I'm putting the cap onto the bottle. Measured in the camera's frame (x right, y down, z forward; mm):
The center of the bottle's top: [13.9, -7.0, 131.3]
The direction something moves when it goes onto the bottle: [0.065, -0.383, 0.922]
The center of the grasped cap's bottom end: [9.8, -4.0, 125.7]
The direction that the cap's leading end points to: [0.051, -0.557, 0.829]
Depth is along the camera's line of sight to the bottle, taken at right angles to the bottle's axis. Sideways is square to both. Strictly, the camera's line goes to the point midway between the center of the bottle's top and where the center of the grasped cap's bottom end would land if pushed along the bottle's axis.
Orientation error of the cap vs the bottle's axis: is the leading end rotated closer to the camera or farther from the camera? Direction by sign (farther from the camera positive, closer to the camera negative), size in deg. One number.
-11

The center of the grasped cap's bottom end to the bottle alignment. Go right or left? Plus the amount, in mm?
right, 3.7 mm

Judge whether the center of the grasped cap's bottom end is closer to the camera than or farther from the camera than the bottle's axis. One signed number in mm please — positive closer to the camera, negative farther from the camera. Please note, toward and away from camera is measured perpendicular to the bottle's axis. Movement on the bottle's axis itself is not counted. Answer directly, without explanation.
-0.3
